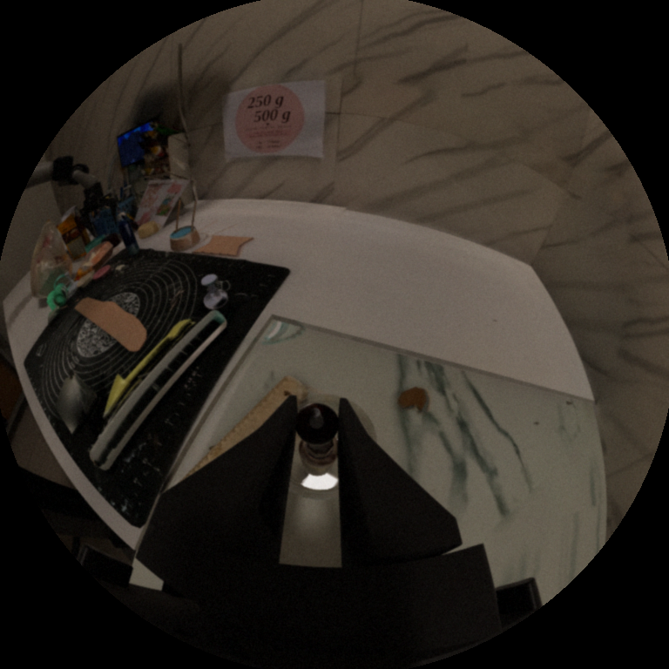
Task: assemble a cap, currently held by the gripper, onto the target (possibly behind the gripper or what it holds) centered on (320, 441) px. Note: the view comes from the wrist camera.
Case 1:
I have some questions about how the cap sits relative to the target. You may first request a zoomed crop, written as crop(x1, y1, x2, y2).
crop(250, 340, 380, 470)
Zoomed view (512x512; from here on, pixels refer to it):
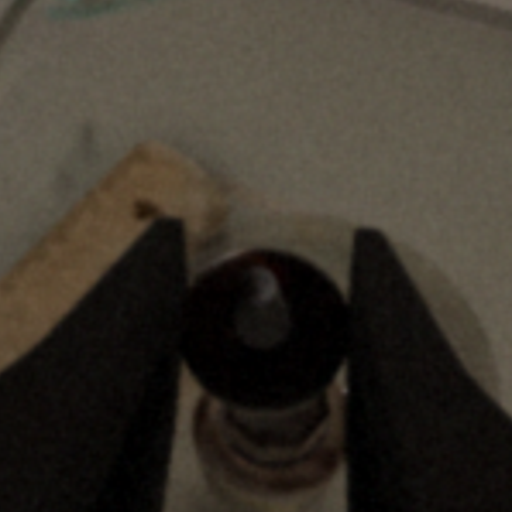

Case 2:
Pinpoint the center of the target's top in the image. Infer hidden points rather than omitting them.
(276, 399)

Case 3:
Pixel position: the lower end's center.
(266, 342)

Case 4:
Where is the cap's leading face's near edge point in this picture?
(261, 417)

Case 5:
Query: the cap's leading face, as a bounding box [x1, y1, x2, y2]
[189, 269, 343, 416]

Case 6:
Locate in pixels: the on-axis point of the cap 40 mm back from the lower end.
(257, 288)

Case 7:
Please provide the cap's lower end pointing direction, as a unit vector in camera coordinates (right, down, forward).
[-0.05, 0.50, 0.87]

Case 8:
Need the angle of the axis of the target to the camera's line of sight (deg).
15 degrees

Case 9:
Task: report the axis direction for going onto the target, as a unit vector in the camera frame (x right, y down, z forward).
[-0.07, 0.65, 0.75]

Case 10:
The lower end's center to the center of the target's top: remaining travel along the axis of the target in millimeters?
Hard to tell when looking along the axis: roughly 2 to 17 mm. A look from the side would settle it.

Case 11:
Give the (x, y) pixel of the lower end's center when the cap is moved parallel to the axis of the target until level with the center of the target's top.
(264, 372)

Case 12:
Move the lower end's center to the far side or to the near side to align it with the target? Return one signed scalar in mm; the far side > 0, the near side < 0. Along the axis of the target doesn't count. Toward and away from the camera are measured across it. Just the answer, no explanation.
-4

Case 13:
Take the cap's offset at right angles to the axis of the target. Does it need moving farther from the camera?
No.

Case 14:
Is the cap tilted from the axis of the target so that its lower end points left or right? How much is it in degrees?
right, 1 degree

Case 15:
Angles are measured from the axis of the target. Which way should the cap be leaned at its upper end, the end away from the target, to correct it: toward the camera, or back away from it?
Back away from it

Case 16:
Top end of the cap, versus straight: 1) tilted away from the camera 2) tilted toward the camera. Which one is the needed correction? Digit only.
1
